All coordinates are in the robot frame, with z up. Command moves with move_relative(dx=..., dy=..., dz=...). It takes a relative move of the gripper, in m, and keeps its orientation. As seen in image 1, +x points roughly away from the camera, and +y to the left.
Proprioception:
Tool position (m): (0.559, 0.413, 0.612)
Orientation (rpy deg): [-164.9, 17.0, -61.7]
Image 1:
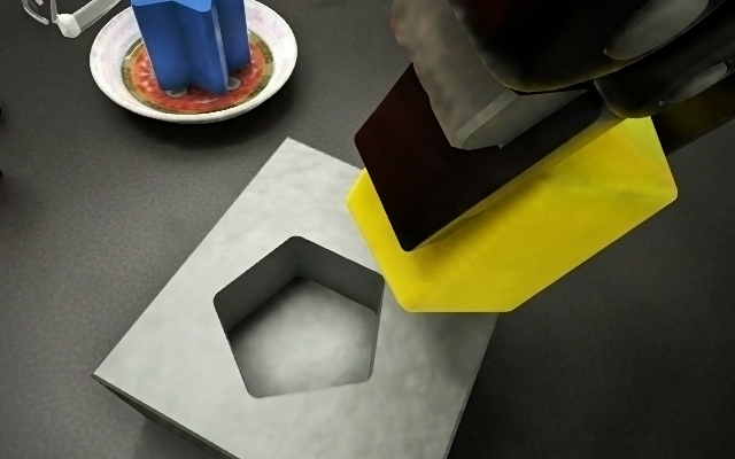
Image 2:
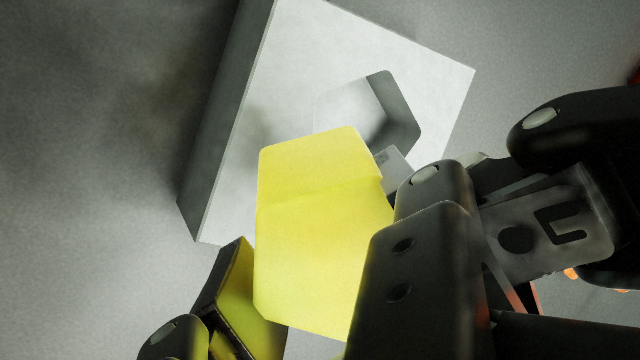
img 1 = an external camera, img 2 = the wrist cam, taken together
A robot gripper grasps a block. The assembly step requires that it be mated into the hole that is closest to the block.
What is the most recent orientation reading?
[-164.9, 17.0, -61.7]
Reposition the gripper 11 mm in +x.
move_relative(dx=0.011, dy=0.000, dz=0.000)
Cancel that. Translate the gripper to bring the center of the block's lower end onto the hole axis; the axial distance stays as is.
move_relative(dx=-0.006, dy=0.029, dz=0.000)
